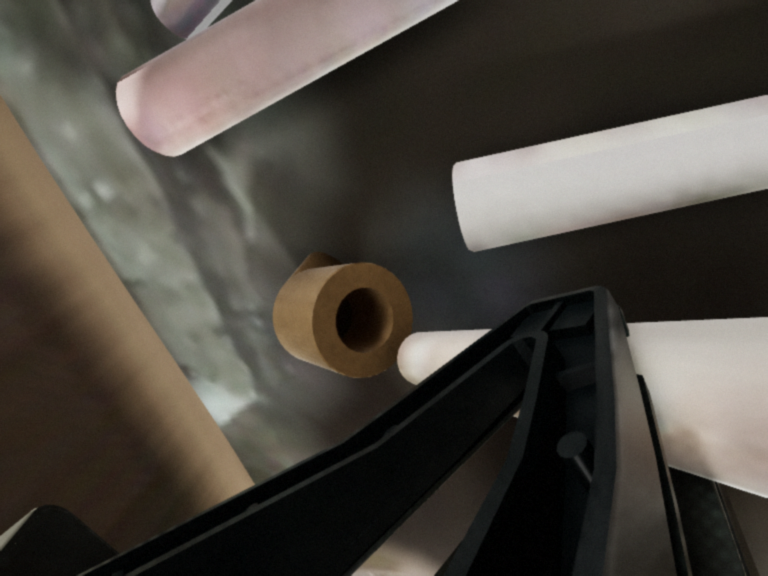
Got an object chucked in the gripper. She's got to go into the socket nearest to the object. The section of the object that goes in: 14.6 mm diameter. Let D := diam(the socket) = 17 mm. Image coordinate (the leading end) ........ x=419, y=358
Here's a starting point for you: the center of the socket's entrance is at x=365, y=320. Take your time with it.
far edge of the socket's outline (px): x=393, y=325
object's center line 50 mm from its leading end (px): x=577, y=379
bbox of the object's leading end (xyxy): [395, 331, 441, 384]
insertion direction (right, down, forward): [-0.51, 0.01, 0.86]
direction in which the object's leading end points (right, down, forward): [-0.41, 0.08, 0.91]
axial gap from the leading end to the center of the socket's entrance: 9.8 mm
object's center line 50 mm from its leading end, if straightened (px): x=603, y=397
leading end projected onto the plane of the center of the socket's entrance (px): x=398, y=353
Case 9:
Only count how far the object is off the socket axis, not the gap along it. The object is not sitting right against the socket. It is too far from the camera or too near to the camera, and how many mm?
Too far from the camera, by 11.7 mm.
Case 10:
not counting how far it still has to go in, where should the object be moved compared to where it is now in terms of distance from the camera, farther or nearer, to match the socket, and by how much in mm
nearer, 11.7 mm
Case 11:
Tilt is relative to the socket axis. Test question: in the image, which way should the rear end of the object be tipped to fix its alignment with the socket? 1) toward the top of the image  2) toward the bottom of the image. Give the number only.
2
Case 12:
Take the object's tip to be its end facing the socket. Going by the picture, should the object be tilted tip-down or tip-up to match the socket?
tip-up
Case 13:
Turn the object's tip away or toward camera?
toward
